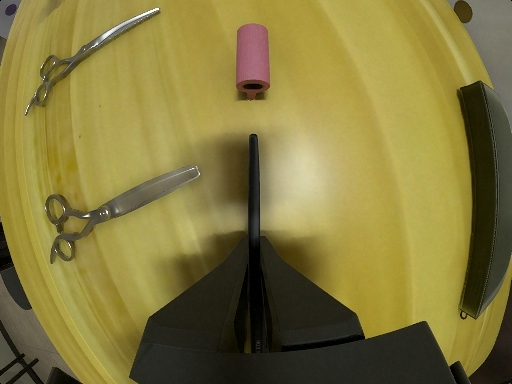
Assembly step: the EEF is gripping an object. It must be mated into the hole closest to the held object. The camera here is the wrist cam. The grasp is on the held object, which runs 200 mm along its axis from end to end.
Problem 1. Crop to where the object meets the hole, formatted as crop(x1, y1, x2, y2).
crop(160, 60, 310, 210)
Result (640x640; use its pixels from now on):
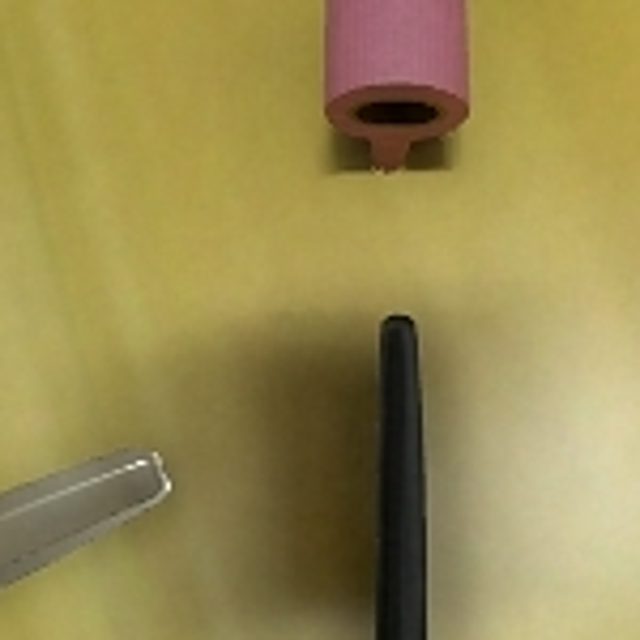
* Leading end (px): (398, 314)
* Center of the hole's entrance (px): (397, 113)
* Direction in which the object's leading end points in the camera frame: [0.00, -1.00, -0.04]
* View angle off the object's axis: 76.8°
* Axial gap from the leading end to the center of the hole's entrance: 24.1 mm
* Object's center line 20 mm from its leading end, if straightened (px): (400, 472)
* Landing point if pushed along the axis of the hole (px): (396, 138)
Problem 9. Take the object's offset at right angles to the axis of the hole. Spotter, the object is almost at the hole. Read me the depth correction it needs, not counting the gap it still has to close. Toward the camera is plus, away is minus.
+8.0 mm
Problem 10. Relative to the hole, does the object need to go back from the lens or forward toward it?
Forward toward the lens, 8.0 mm.
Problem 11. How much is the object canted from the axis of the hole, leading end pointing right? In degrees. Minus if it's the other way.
0.8
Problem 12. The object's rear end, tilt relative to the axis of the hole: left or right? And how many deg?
0.8° left
